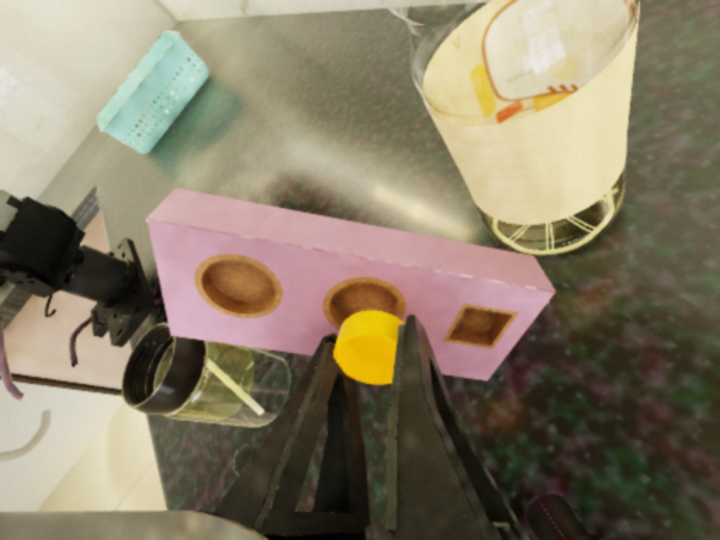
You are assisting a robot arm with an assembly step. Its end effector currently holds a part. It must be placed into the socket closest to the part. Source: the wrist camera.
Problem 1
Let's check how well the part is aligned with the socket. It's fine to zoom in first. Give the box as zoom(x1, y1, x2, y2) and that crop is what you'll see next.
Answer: zoom(270, 250, 460, 440)
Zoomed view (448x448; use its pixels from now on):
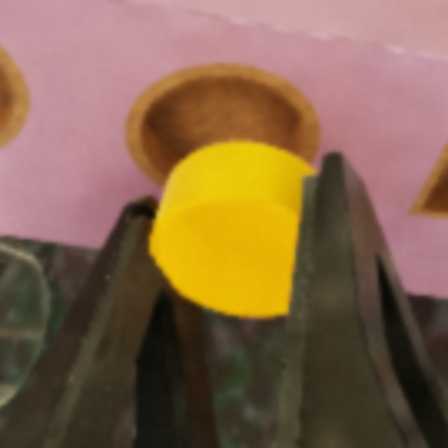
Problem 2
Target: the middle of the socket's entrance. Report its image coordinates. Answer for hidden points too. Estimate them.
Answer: (222, 138)
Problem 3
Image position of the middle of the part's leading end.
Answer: (250, 200)
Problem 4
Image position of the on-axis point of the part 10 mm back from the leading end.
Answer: (242, 247)
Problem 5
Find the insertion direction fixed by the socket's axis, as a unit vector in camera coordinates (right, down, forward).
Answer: [0.02, -0.63, 0.78]
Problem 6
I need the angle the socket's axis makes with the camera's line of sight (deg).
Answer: 45
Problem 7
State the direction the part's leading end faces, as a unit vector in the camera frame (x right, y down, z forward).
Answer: [0.16, -0.59, 0.79]
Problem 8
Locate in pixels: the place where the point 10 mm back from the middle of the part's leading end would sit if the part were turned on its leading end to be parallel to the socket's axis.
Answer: (251, 249)
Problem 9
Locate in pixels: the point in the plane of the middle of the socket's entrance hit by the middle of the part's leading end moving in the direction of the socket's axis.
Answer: (248, 130)
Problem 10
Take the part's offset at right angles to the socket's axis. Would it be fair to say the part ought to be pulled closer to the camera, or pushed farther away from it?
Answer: pushed
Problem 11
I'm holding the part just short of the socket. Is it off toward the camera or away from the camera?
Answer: It's off toward the camera.
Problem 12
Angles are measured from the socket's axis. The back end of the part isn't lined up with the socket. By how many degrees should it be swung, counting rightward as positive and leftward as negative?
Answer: +8°
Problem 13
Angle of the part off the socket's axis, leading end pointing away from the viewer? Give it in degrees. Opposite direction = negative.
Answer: +2
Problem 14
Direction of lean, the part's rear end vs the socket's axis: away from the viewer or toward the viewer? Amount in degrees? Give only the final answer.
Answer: 2 degrees toward
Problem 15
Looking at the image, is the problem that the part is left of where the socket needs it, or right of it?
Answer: It's right of it.
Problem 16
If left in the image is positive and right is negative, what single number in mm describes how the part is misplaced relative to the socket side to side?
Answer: -5 mm
